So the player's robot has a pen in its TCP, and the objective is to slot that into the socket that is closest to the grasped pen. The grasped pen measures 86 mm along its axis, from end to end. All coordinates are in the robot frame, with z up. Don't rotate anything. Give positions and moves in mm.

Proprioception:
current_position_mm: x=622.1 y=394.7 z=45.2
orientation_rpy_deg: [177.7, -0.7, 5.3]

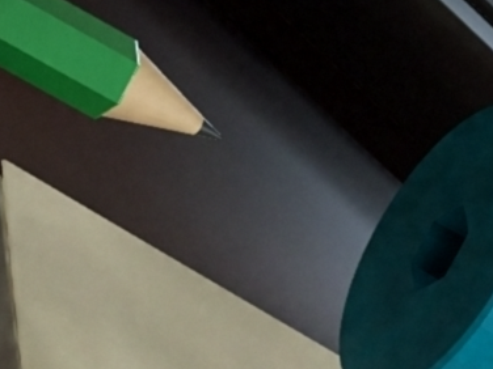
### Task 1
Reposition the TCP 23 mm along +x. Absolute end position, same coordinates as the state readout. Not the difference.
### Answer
x=645.1 y=394.7 z=45.2
